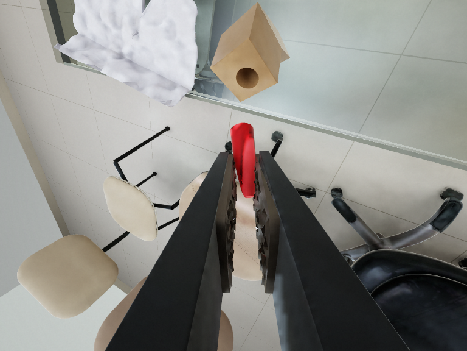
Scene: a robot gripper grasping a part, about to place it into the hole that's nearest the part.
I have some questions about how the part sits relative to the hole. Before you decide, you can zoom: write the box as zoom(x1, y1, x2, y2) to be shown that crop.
zoom(140, 30, 340, 230)
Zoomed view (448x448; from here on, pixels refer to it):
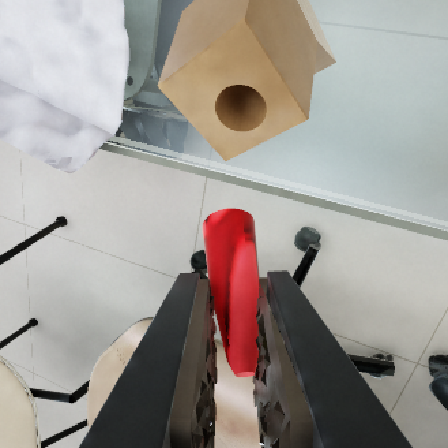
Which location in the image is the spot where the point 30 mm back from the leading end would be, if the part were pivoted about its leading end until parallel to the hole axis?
(201, 361)
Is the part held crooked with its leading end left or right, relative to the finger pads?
Left
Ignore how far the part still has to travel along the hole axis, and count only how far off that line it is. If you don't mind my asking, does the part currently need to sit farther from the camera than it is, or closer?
closer
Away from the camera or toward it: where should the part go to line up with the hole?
Toward it
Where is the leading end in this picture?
(228, 226)
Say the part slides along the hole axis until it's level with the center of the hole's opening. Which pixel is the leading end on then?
(249, 115)
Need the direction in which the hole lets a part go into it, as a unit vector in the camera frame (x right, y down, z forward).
[0.18, -0.91, 0.38]
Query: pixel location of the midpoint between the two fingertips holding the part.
(234, 333)
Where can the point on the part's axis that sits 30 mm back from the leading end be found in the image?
(243, 362)
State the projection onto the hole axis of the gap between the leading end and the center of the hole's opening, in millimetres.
32.6 mm
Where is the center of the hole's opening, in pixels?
(240, 109)
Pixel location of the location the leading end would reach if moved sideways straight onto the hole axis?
(217, 220)
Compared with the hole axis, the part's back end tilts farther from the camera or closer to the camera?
Closer
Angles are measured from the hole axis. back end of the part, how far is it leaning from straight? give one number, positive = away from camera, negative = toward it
-3°
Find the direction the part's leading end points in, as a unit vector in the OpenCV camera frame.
[-0.07, -0.91, 0.40]
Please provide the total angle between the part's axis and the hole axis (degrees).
14°
